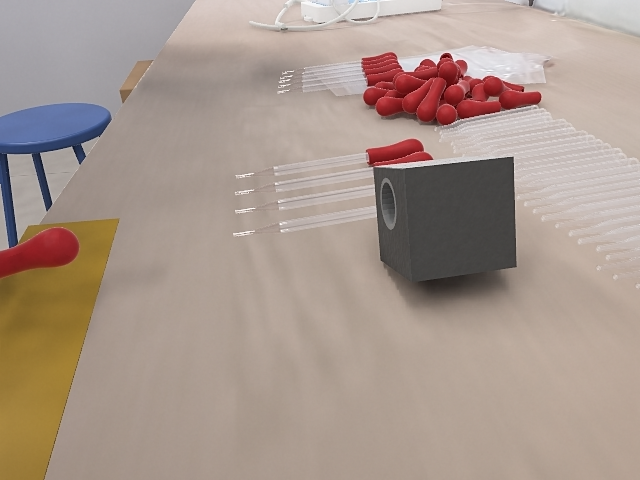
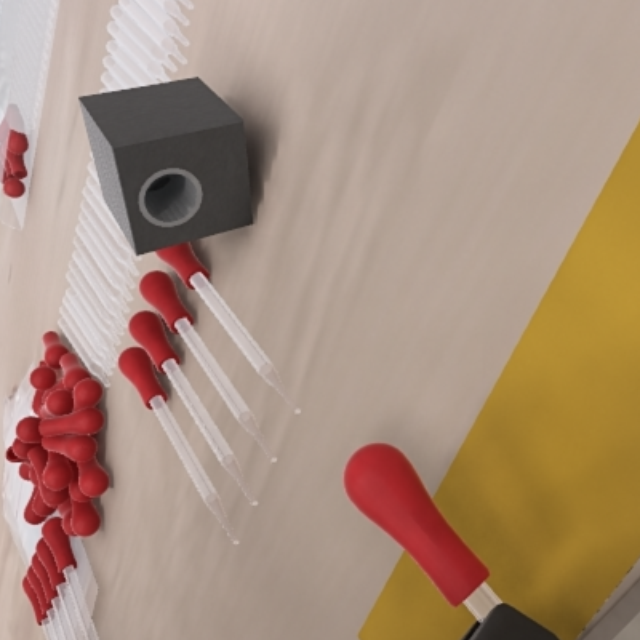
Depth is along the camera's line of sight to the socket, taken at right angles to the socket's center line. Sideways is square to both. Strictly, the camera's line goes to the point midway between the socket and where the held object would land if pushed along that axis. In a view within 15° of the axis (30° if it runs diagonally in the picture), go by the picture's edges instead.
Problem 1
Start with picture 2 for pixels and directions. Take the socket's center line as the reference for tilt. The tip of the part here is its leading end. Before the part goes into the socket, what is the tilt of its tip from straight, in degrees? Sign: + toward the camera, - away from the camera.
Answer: +21°
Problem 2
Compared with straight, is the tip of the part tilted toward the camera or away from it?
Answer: The tip is tilted 21° toward the camera.
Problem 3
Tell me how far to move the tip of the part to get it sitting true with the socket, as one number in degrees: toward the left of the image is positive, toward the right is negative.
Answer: -4°
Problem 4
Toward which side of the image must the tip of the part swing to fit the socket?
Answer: Right
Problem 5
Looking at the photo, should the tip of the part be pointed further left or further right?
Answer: It should be pointed further right.
